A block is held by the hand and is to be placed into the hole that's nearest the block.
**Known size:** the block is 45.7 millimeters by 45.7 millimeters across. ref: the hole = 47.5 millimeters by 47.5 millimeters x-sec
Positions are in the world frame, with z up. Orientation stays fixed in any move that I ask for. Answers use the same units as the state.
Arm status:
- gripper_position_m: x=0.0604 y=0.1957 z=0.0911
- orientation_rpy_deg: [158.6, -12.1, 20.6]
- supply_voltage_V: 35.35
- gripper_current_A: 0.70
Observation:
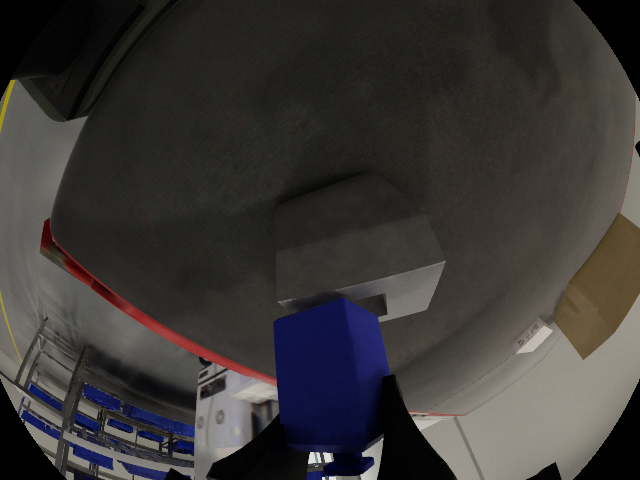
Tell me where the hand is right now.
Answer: x=0.0604 y=0.1957 z=0.0911
